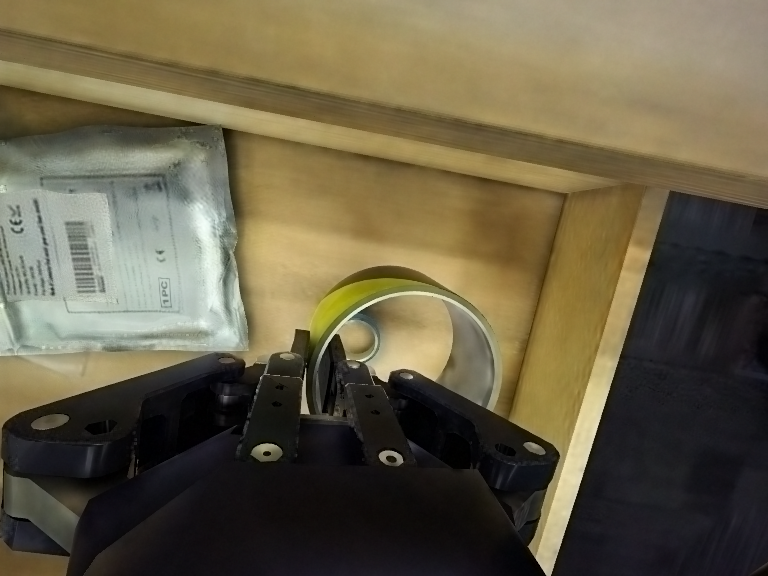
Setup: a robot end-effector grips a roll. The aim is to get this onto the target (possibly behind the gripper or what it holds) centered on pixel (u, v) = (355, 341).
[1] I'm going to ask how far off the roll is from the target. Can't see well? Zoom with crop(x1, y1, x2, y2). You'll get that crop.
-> crop(270, 210, 510, 450)
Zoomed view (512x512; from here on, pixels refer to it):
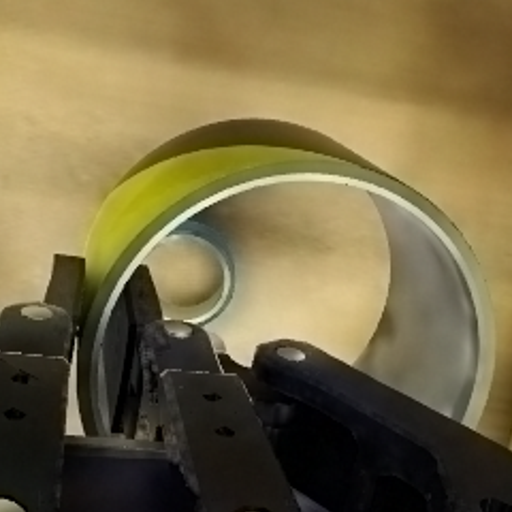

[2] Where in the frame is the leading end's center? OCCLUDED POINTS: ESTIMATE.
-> (248, 281)

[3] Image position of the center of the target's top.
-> (182, 280)

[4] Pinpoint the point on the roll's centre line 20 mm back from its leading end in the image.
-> (263, 309)

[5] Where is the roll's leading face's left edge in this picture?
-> (80, 274)

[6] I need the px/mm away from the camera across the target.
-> 2.9

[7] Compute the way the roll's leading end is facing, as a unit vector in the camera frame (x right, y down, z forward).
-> [-0.18, -0.20, 0.96]

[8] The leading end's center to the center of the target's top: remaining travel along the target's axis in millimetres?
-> 50 mm

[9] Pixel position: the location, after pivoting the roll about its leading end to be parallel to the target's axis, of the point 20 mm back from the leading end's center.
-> (249, 308)

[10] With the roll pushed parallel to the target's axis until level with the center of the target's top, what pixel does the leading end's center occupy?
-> (246, 230)

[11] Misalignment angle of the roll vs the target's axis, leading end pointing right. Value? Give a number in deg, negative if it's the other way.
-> -10

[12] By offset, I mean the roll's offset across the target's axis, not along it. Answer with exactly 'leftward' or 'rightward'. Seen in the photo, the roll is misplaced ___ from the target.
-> rightward

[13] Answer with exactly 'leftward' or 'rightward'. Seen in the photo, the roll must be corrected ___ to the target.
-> leftward

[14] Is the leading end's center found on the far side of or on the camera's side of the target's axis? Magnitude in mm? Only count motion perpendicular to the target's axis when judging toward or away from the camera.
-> 19 mm to the camera's side

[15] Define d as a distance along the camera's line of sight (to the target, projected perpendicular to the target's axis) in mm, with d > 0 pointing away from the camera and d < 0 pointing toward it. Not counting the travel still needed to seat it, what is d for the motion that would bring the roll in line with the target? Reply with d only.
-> 19

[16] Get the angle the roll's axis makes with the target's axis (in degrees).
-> 10
